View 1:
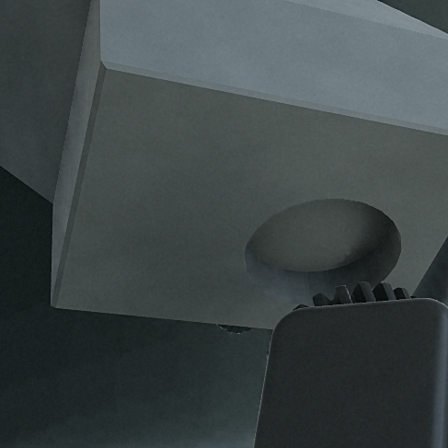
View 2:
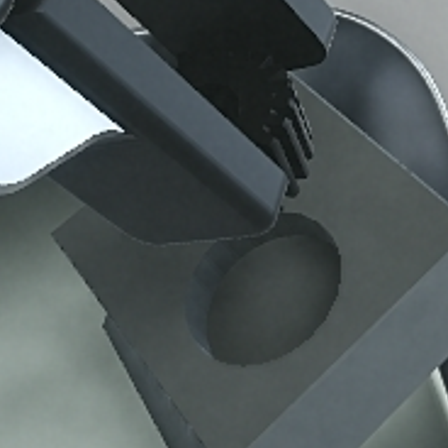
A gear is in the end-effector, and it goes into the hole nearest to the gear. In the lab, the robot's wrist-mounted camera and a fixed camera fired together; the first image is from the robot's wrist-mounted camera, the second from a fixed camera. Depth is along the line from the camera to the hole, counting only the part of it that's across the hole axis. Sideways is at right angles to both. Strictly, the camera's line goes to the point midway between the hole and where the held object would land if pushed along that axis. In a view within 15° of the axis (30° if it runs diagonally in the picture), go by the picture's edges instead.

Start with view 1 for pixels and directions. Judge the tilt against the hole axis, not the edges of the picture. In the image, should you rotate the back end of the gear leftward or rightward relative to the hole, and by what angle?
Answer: Leftward, 7°
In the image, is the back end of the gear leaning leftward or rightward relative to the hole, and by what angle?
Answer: Rightward, 7°
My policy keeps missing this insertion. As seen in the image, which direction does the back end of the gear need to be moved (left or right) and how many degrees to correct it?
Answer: Left, 7 degrees
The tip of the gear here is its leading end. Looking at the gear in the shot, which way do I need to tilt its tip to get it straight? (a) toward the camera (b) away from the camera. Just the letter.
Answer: a
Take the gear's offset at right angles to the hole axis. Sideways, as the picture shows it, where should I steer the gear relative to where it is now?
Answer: Further left
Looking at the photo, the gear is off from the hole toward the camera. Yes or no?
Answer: Yes
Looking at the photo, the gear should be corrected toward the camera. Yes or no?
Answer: No
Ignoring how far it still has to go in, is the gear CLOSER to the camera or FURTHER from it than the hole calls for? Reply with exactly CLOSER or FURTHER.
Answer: CLOSER
